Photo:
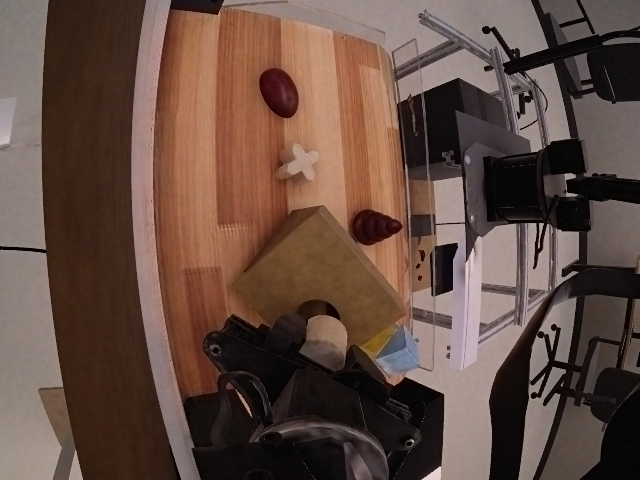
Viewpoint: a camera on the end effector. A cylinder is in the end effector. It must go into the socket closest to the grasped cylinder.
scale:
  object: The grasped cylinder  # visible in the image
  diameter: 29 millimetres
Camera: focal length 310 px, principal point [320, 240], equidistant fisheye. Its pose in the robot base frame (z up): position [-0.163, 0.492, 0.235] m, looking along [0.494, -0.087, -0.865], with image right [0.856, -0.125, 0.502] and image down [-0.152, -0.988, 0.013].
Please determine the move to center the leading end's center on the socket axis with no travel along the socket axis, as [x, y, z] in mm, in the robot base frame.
[-4.7, 4.0, -3.2]
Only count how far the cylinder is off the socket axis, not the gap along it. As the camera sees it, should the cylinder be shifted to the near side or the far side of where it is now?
the near side
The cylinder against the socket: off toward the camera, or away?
away
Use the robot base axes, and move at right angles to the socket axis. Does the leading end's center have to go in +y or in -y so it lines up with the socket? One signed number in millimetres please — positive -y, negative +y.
-4.0
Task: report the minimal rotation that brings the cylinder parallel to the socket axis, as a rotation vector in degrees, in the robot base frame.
[-1, 0, 0]
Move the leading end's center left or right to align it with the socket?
left
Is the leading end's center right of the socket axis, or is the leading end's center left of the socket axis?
right
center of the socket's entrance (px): [317, 320]
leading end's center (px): [324, 335]
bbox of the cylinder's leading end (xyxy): [301, 314, 347, 354]
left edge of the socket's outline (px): [294, 314]
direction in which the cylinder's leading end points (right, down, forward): [0.12, -0.21, 0.97]
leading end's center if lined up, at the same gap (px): [314, 330]
